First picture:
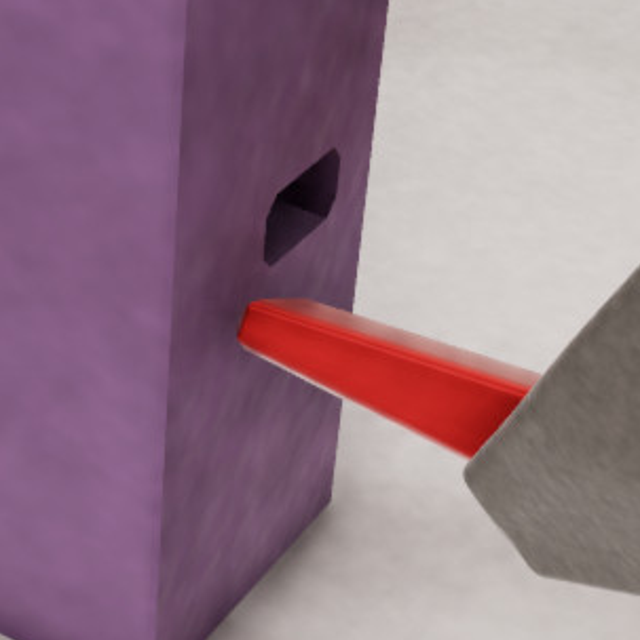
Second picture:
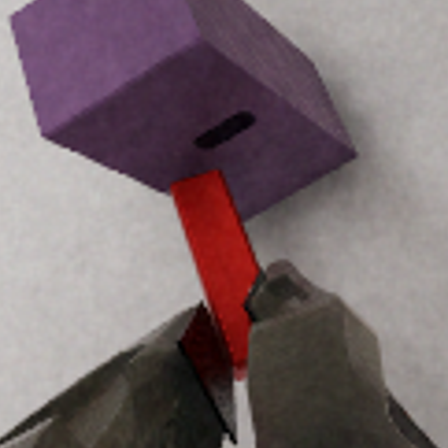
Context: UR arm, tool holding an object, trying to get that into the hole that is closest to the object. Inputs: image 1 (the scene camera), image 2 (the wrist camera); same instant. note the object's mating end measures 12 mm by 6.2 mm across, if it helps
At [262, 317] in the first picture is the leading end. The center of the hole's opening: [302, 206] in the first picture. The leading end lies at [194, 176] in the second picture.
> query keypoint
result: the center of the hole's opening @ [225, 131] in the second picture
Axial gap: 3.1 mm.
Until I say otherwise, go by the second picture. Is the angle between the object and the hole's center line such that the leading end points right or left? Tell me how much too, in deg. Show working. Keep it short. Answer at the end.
Leading end at [194, 176]
30 mm back along its center line: [241, 308]
If it were straight, that would be at [242, 307]
The difference has a component of 1.9 px left
At about 5.11 px/mm, that's 1.9 / 5.11 = 0.4 mm
Its back end leans asin(0.4 / 30) = 1° that way, so its leading end points right
So: right, 1°
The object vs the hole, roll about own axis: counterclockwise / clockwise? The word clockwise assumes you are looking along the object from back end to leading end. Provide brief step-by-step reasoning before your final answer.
Across its leading end, its midline runs from [167, 185] to [220, 168]
Matched to the hole, that would run from [171, 189] to [217, 163]
So it's rolled about 29° clockwise
So: clockwise
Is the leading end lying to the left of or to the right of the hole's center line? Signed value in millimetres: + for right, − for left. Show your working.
Leading end at [194, 176], hole at [225, 131]
Gap along the axis ≈ 3.1 mm
Pushed straight in, it lands at [189, 164]
Its miss has a component of 45.0 px left
Scale that way ≈ 4.72 px/mm
Offset = 45.0 / 4.72 = 9.5 mm
So: -9.5
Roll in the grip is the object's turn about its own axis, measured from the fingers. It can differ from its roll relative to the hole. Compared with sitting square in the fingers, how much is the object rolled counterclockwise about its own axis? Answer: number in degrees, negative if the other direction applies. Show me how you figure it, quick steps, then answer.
Across its leading end, its midline runs from [167, 185] to [220, 168]
Square in the fingers, that would run from [170, 189] to [218, 164]
So it's rolled about 22° clockwise
So: -22
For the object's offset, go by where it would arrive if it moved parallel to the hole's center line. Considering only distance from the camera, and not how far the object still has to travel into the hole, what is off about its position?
It is too far from the camera
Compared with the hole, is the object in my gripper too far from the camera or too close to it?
It's too far from the camera.
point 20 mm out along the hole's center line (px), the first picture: [495, 279]
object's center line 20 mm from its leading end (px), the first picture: [460, 399]
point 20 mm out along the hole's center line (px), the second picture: [259, 215]
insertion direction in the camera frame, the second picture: [-0.34, -0.75, 0.57]
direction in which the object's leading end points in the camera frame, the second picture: [-0.33, -0.76, 0.56]
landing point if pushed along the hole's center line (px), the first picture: [232, 305]
